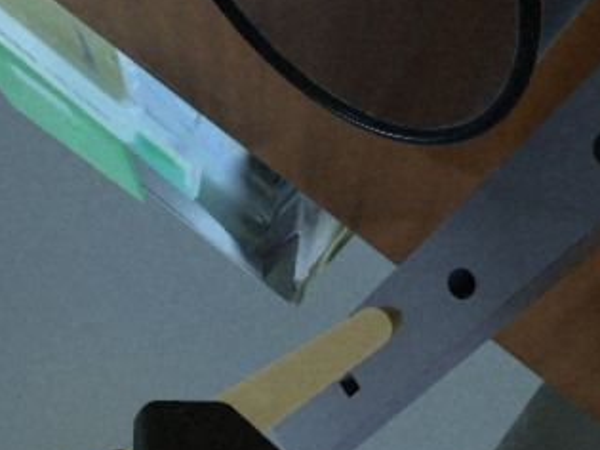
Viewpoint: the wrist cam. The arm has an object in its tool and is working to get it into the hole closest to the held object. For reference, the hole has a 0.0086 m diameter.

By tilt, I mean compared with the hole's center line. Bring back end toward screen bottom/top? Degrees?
Toward screen top, 8.2°
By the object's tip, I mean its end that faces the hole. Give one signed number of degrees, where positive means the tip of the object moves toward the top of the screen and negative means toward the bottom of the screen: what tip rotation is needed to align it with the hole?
-8.2
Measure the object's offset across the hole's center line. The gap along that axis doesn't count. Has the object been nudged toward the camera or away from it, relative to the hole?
Away from it
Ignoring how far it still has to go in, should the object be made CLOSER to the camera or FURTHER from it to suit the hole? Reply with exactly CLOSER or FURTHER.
CLOSER
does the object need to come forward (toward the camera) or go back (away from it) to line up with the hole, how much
forward, 2 mm
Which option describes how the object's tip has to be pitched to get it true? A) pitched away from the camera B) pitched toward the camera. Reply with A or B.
B
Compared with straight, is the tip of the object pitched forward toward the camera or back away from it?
The tip is pitched back away from the camera.
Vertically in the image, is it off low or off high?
Low
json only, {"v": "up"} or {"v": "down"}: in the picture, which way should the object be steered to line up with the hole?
{"v": "up"}
